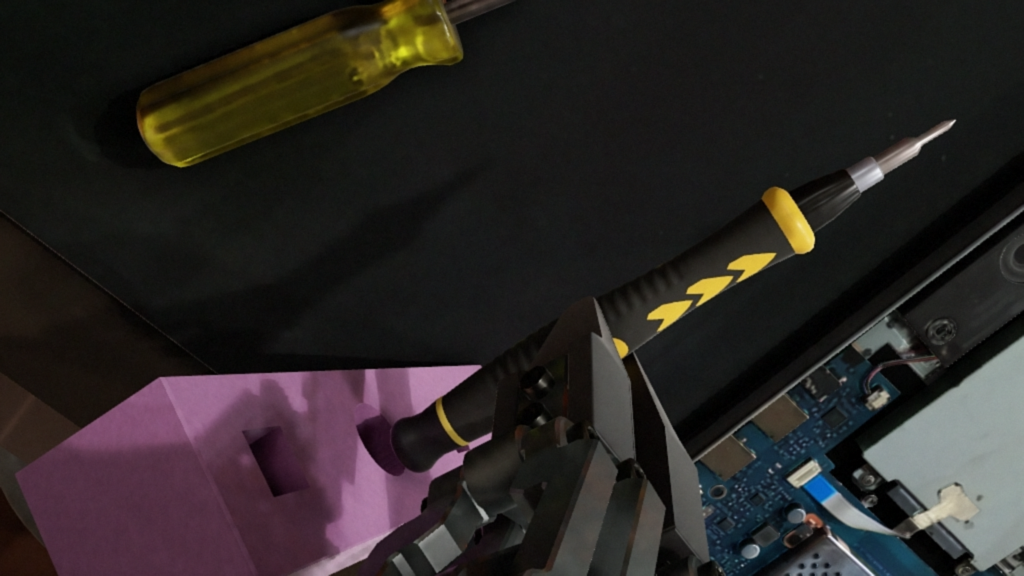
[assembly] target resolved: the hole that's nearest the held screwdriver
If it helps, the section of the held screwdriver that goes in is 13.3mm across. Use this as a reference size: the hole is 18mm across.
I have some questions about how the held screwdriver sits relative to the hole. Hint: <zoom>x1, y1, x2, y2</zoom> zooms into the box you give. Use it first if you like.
<zoom>310, 290, 540, 520</zoom>
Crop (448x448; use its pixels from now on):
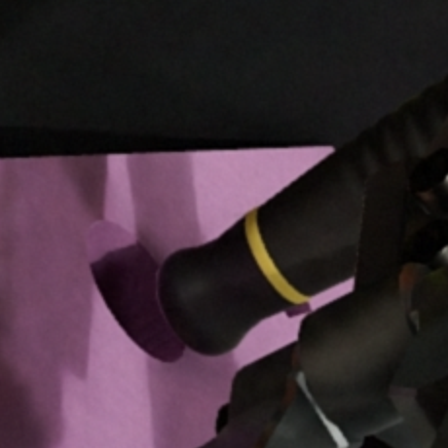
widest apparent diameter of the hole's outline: 161 px
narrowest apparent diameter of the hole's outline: 65 px
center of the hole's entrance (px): (137, 290)

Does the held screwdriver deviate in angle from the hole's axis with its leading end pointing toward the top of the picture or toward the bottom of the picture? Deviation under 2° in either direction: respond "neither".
neither

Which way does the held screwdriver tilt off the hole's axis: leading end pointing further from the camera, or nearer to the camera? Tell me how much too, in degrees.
1° further
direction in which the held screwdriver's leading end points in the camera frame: [-0.82, 0.52, 0.23]
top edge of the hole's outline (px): (96, 221)
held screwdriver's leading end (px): (180, 314)

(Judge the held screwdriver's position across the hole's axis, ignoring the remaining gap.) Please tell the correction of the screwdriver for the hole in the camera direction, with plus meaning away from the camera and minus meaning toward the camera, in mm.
-4.4 mm

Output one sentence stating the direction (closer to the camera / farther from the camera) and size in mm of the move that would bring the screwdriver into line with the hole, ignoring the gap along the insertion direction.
Move it 4.4 mm closer to the camera.
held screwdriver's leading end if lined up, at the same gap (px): (145, 285)
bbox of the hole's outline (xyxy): [86, 219, 185, 362]
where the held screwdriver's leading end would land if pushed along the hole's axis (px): (172, 319)
